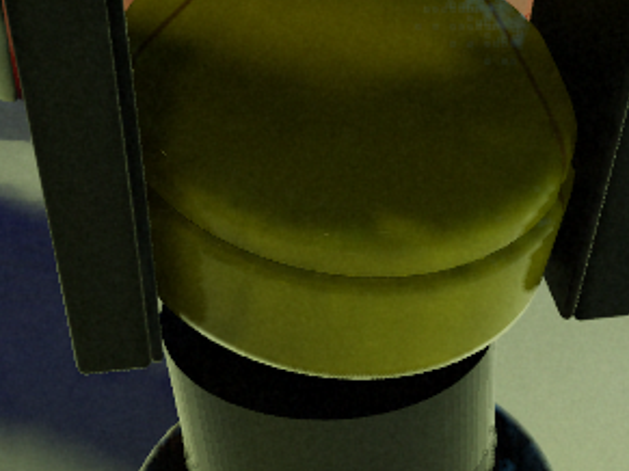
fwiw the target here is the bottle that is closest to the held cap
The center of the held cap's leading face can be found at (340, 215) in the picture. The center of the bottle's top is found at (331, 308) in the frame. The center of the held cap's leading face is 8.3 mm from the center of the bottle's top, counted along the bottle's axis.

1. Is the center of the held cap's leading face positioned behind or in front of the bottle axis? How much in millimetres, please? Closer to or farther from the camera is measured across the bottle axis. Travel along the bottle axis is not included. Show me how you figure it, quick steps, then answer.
Bottom at (340, 215), bottle at (331, 308)
Gap along the axis ≈ 8.3 mm
Pushed straight on, it lands at (347, 288)
Its miss has a component of 19.0 px away from the viewer
Scale that way ≈ 6.04 px/mm
Offset = 19.0 / 6.04 = 3.1 mm
Answer: 3.1 mm behind
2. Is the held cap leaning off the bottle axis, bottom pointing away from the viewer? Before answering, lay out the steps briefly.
If it were straight, the held cap would be seen about 58° from end-on
It's seen about 47° from end-on
Its top leans 58 - 47 = 11° toward the viewer, so its bottom points away from the viewer
Answer: Yes
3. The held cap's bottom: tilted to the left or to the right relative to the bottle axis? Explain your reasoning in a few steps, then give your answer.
Bottom at (340, 215)
10 mm back along its center line: (347, 129)
If it were straight, that would be at (332, 116)
The difference has a component of 14.1 px to the right
At about 11.34 px/mm, that's 14.1 / 11.34 = 1.2 mm
Its top leans asin(1.2 / 10) = 7° that way, so its bottom points to the left
Answer: Left
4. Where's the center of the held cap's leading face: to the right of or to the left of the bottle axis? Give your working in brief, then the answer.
Bottom at (340, 215), bottle at (331, 308)
Gap along the axis ≈ 8.3 mm
Pushed straight on, it lands at (347, 288)
Its miss has a component of 17.9 px to the right
Scale that way ≈ 10.13 px/mm
Offset = 17.9 / 10.13 = 1.8 mm
Answer: Right
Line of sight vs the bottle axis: 54 deg
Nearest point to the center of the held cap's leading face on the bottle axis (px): (323, 235)
